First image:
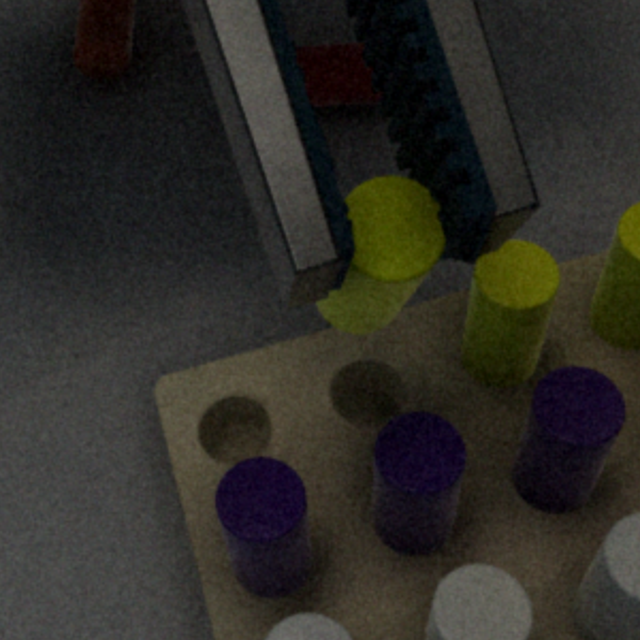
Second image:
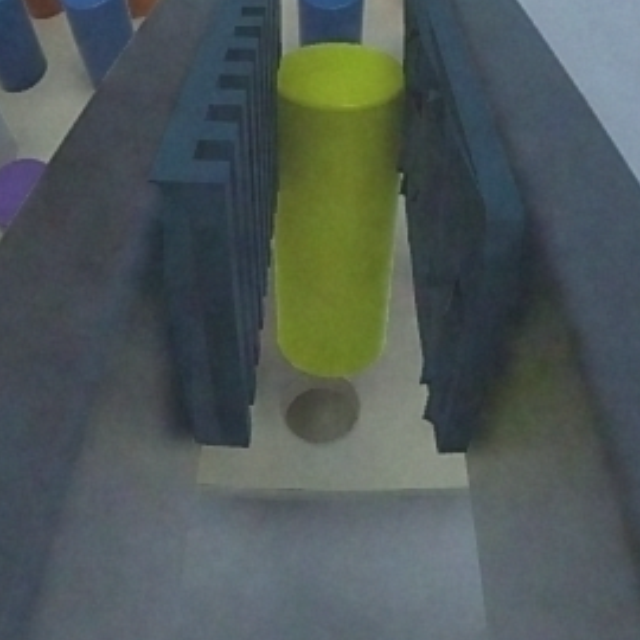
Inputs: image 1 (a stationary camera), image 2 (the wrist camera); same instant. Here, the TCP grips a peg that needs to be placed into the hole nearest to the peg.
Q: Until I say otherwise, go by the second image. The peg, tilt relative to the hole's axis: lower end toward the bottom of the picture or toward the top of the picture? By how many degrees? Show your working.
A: Lower end at (331, 338)
30 mm back along its center line: (336, 154)
If it were straight, that would be at (333, 233)
The difference has a component of 89.9 px toward the top of the picture
At about 8.18 px/mm, that's 89.9 / 8.18 = 11.0 mm
Its back end leans asin(11.0 / 30) = 22° that way, so its lower end points toward the bottom of the picture
Answer: Down, 22°
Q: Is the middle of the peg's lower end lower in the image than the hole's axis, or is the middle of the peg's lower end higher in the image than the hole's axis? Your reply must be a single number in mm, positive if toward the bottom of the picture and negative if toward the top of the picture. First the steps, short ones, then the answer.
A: Lower end at (331, 338), hole at (320, 406)
Gap along the axis ≈ 36.6 mm
Pushed straight in, it lands at (330, 406)
Its miss has a component of 0.1 px toward the bottom of the picture
Scale that way ≈ 5.2 px/mm
Offset = 0.1 / 5.2 = 0.0 mm
Answer: 0.0
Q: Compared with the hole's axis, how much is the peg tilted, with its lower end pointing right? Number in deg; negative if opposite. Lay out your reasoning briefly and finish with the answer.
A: Lower end at (331, 338)
30 mm back along its center line: (336, 154)
If it were straight, that would be at (333, 233)
The difference has a component of 4.6 px right
At about 9.68 px/mm, that's 4.6 / 9.68 = 0.5 mm
Its back end leans asin(0.5 / 30) = 1° that way, so its lower end points left
Answer: -1
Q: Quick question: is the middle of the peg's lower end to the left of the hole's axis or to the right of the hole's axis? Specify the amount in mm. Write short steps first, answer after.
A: Lower end at (331, 338), hole at (320, 406)
Gap along the axis ≈ 36.6 mm
Pushed straight in, it lands at (330, 406)
Its miss has a component of 10.2 px right
Scale that way ≈ 5.6 px/mm
Offset = 10.2 / 5.6 = 1.8 mm
Answer: Right, 1.8 mm
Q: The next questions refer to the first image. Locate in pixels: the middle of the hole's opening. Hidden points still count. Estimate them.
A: (367, 391)
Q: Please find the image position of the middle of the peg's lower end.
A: (358, 291)
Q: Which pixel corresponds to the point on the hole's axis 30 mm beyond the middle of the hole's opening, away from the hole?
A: (368, 309)
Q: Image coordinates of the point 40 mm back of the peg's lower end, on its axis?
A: (392, 228)
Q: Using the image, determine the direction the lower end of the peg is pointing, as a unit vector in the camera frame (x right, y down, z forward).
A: [0.02, 0.18, 0.98]
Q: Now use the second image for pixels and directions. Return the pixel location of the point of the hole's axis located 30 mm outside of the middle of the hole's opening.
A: (318, 353)
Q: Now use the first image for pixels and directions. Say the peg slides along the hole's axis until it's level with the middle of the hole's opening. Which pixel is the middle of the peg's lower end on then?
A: (358, 394)
